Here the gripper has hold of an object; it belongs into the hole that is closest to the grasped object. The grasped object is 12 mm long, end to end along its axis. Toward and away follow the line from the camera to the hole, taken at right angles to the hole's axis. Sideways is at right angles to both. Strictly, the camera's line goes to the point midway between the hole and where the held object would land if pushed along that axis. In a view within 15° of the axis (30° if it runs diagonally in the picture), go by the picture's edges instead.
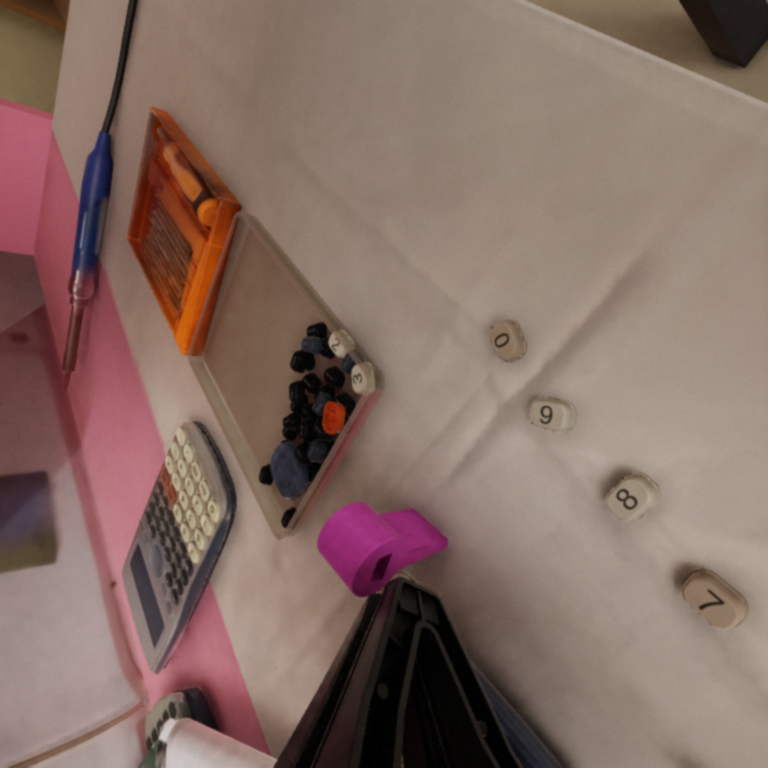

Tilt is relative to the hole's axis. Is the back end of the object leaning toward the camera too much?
No
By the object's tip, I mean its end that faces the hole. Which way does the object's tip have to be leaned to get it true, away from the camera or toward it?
Away
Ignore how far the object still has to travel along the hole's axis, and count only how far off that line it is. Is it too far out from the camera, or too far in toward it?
Too far in toward the camera, 2 mm.
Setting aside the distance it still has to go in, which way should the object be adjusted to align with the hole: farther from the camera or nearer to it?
Farther
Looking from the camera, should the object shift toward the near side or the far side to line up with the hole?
Far side
